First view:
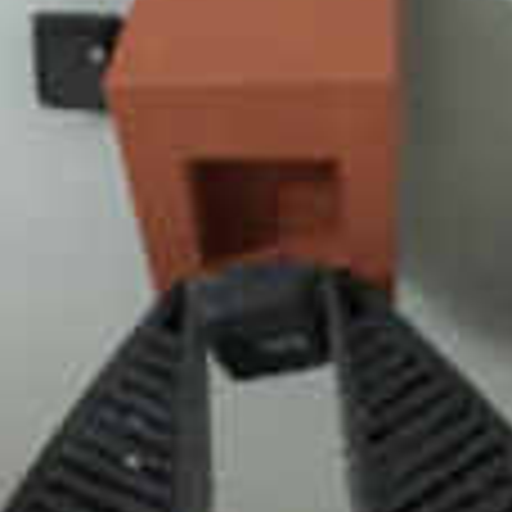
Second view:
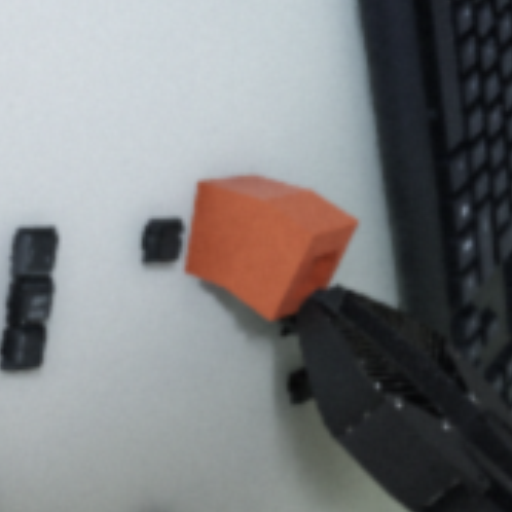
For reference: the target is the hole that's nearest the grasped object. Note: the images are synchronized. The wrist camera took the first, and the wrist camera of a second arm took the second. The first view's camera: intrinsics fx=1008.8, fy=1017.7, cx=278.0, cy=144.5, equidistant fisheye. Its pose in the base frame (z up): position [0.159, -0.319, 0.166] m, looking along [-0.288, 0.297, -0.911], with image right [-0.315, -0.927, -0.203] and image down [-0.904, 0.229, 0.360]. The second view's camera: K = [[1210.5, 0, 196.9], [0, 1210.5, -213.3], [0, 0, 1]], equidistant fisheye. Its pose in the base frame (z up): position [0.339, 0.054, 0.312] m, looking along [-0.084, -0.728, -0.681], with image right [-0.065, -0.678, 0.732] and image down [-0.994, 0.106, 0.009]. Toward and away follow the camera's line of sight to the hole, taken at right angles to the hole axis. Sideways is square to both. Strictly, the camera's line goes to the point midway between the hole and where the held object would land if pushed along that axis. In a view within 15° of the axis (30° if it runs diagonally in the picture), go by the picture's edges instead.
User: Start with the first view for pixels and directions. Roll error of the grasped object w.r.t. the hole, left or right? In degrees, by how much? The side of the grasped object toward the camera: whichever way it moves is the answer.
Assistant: left, 8°

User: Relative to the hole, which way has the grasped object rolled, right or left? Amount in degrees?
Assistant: left, 8°

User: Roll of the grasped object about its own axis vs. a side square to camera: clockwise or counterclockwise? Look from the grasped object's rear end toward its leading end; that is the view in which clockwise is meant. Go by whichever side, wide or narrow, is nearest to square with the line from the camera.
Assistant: counterclockwise

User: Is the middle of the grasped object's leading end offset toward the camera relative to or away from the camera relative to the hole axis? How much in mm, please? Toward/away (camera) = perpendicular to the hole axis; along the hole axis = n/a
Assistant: away, 10.3 mm

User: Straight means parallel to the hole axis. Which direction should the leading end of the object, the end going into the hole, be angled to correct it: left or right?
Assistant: right

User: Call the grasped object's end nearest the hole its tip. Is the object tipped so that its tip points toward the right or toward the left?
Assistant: Its tip points toward the left.
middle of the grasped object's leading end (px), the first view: (264, 286)
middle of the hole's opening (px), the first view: (266, 216)
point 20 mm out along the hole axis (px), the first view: (249, 333)
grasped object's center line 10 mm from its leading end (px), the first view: (267, 343)
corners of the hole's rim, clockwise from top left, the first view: (181, 158), (337, 157), (344, 268), (202, 267)
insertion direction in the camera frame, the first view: [0.09, -0.64, 0.76]
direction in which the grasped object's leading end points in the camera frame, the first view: [-0.05, -0.64, 0.77]
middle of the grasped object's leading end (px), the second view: (309, 300)
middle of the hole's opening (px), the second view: (315, 274)
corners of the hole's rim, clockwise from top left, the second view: (312, 257), (338, 249), (318, 291), (291, 300)
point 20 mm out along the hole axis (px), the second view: (355, 301)
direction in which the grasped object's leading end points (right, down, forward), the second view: [-0.79, -0.37, 0.50]
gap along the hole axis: 3.1 mm
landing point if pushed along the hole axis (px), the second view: (303, 296)
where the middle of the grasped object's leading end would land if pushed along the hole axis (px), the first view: (266, 269)
